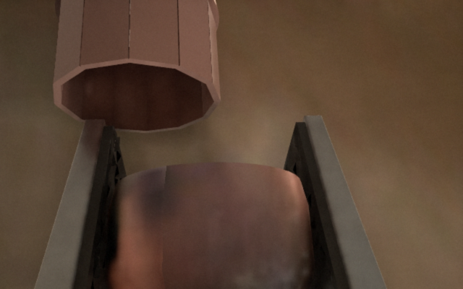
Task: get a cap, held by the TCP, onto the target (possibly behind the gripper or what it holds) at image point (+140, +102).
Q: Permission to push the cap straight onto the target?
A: Not yet. Shift the cap 14.2 mm left and 3.5 mm to the near side. Then push it straight on.

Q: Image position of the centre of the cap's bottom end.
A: (209, 189)

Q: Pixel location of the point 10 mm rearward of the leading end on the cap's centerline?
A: (210, 237)

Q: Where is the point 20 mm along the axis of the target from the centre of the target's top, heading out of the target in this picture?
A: (139, 194)

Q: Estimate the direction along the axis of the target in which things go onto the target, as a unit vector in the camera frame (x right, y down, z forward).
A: [-0.07, -0.94, 0.34]

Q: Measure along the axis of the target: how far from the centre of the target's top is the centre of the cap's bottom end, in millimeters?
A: 18.7 mm

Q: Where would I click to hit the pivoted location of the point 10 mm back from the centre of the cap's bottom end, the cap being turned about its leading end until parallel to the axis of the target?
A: (211, 237)

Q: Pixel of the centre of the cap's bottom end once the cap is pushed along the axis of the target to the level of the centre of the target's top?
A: (205, 109)
